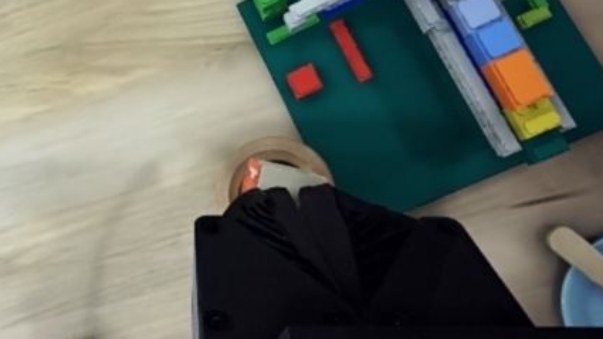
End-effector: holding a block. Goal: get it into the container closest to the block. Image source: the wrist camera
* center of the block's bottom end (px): [273, 193]
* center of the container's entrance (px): [273, 194]
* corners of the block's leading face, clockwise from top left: [249, 157], [311, 171], [296, 229], [235, 216]
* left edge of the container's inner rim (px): [228, 194]
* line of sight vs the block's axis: 15°
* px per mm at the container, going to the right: 2.1
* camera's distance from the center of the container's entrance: 24.6 cm
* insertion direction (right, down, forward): [0.21, 0.11, 0.97]
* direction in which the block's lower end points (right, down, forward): [-0.01, -0.09, 1.00]
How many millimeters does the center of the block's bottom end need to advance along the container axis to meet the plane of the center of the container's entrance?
Can't tell exactly when looking along the axis: probably 6 to 31 mm. A side view would settle it.
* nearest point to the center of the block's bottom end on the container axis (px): [273, 193]
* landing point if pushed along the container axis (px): [273, 194]
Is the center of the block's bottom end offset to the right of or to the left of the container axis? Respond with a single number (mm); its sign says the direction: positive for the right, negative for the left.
-0.1
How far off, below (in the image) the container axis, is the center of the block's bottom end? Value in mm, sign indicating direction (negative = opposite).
0.0
